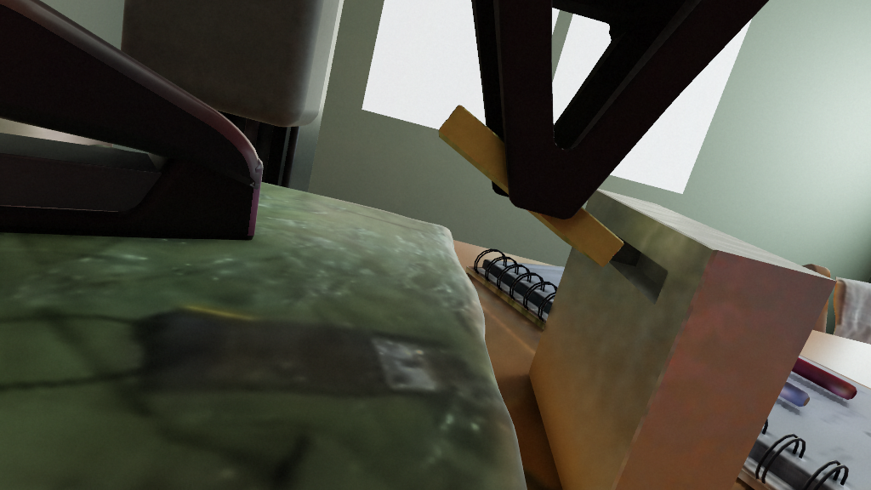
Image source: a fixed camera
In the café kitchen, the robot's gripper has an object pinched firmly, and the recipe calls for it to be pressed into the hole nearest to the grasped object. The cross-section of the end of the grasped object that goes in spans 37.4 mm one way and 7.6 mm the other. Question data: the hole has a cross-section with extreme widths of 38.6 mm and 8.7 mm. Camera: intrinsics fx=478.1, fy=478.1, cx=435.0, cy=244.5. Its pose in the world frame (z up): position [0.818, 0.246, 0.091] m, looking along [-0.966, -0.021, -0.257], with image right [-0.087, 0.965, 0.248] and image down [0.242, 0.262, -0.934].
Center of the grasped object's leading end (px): x=591, y=242
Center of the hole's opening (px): x=632, y=264
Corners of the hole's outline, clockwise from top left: x=614, y=232, x=668, y=271, x=655, y=305, x=605, y=258
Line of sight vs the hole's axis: 66.1°
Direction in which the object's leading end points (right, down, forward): [0.78, 0.62, 0.11]
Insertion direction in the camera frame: [0.97, 0.25, 0.03]
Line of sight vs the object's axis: 70.0°
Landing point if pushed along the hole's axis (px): x=635, y=254
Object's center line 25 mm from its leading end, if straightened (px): x=503, y=219

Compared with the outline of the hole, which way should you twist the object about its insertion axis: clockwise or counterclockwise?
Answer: Twist it clockwise.

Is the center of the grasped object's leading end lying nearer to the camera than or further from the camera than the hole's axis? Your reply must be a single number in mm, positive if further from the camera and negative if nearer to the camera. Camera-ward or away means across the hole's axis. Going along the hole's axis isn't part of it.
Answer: -0.2

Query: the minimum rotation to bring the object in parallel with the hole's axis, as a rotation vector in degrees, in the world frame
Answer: [25, 1, 1]

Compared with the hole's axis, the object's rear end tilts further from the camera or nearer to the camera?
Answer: Nearer

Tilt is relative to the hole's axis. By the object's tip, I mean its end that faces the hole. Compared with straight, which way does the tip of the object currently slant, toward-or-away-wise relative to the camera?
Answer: Away from the camera

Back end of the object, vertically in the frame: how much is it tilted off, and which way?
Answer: 24.4°, up

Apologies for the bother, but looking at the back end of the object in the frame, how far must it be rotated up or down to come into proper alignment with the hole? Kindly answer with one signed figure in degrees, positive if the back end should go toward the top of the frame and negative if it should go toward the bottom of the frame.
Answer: -24.4°

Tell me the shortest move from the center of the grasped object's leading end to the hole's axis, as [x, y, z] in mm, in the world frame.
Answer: [0.3, 0.0, -2.8]

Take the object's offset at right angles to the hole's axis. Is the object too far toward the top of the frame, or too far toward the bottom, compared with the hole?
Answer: Too far toward the top

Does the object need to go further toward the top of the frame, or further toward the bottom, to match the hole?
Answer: Further toward the bottom

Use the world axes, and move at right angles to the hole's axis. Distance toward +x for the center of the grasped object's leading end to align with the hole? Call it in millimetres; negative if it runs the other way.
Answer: 0.3
